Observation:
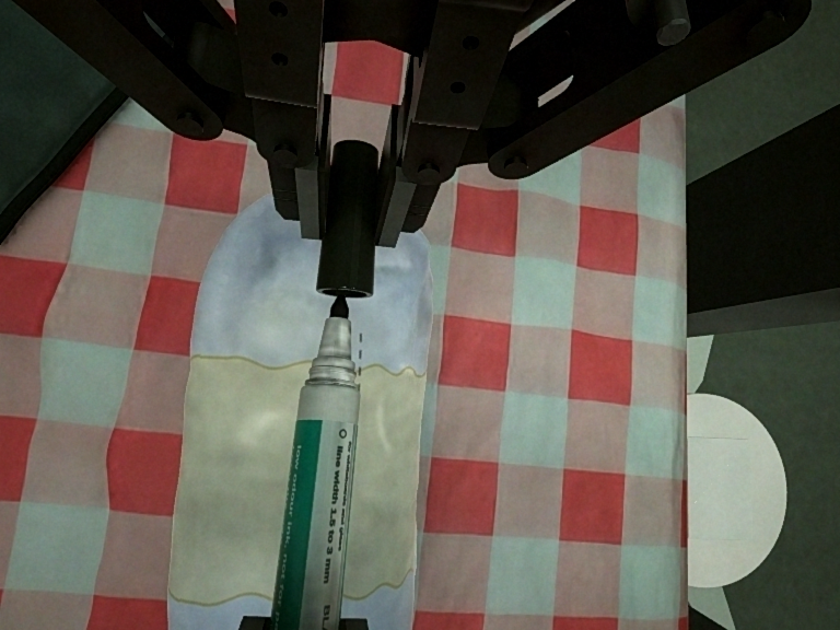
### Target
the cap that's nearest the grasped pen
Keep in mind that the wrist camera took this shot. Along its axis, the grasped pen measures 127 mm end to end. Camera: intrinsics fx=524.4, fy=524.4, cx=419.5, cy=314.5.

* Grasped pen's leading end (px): (341, 295)
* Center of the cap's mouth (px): (344, 293)
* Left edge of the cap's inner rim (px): (322, 291)
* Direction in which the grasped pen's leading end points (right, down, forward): [0.05, -0.95, 0.32]
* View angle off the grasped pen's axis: 70.0°
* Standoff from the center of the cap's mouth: 1.1 mm
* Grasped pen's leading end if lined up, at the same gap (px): (344, 297)
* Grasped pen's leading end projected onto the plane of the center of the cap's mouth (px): (341, 291)
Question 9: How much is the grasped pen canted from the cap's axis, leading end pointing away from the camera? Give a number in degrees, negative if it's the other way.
11.1
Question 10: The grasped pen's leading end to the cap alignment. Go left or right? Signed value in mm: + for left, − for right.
-0.9
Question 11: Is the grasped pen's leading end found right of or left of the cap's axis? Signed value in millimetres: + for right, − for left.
-0.9
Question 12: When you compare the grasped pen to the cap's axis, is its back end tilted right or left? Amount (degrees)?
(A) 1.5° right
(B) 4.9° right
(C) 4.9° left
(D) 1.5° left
D
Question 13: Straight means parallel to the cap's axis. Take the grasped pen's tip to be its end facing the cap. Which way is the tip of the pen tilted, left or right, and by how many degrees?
Right, 1.5 degrees
